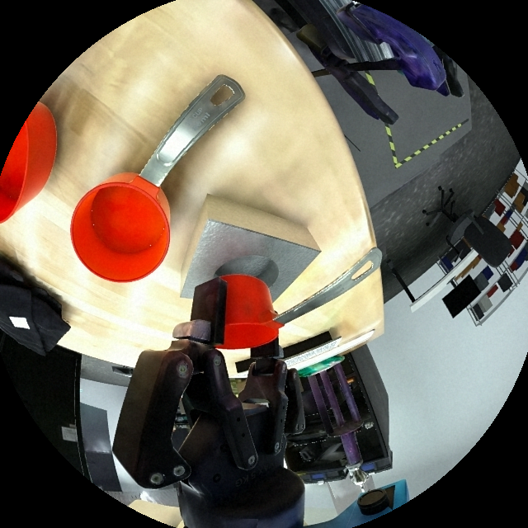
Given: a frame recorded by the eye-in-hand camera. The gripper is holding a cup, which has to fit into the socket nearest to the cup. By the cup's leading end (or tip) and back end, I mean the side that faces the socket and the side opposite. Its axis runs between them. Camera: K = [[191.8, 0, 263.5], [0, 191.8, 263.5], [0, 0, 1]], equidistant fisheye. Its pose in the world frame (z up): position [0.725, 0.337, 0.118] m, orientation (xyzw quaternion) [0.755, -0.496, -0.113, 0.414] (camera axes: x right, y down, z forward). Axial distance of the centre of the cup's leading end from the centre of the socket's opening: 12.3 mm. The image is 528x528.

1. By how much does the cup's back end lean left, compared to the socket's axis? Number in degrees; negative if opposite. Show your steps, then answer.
Leading end at (234, 293)
30 mm back along its center line: (237, 332)
If it were straight, that would be at (242, 331)
The difference has a component of 4.4 px left
At about 1.52 px/mm, that's 4.4 / 1.52 = 2.9 mm
Its back end leans asin(2.9 / 30) = 6° that way, so its leading end points right
Answer: 6
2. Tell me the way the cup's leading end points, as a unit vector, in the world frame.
[0.06, -0.08, -1.00]
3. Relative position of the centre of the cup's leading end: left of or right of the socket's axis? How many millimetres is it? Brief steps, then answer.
Leading end at (234, 293), socket at (246, 279)
Gap along the axis ≈ 12.3 mm
Pushed straight in, it lands at (232, 280)
Its miss has a component of 14.1 px left
Scale that way ≈ 1.29 px/mm
Offset = 14.1 / 1.29 = 10.9 mm
Answer: Left, 10.9 mm
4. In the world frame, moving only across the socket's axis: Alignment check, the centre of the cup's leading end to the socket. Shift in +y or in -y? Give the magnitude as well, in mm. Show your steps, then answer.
Move right ≈ 10.9 mm, along [0.51, -0.86, 0.00]
Move away from the camera ≈ 2.2 mm, along [-0.86, -0.51, 0.00]
y: 10.9 × -0.86 + 2.2 × -0.51 = -10.5 mm
Answer: -y, 10.5 mm
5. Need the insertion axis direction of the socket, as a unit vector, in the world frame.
[0.00, 0.00, -1.00]
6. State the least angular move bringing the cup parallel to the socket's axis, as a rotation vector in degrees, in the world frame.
[5, 3, 0]
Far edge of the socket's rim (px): (249, 296)
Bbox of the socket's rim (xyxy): [212, 255, 278, 297]
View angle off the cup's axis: 58°
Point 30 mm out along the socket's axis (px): (254, 312)
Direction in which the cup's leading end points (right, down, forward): [-0.15, -0.76, 0.64]
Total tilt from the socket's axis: 6°
